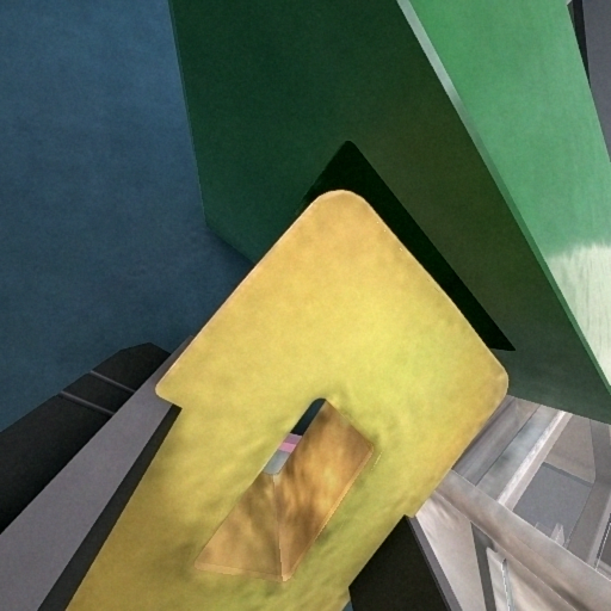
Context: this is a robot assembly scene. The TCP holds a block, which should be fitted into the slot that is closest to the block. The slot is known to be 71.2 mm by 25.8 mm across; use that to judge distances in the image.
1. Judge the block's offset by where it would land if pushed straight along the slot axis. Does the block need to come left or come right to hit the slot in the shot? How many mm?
Left, 1.9 mm
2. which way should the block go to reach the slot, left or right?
left
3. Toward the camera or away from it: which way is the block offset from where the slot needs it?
Toward
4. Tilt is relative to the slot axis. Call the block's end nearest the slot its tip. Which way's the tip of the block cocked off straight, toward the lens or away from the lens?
Toward
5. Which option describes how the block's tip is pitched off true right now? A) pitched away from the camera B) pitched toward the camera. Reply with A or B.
B
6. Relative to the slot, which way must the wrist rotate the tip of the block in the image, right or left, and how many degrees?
Left, 11 degrees
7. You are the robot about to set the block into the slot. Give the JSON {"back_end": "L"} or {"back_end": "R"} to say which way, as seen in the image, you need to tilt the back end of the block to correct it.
{"back_end": "R"}
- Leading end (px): (408, 291)
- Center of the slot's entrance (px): (404, 281)
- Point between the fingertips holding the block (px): (282, 428)
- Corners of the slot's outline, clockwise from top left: (347, 135), (518, 352), (427, 339), (291, 211)
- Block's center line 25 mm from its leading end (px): (351, 365)
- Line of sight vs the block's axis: 69°
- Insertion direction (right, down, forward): [0.51, -0.82, 0.25]
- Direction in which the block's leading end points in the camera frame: [0.62, -0.79, 0.02]
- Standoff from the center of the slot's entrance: 3.5 mm
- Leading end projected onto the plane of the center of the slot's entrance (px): (413, 281)
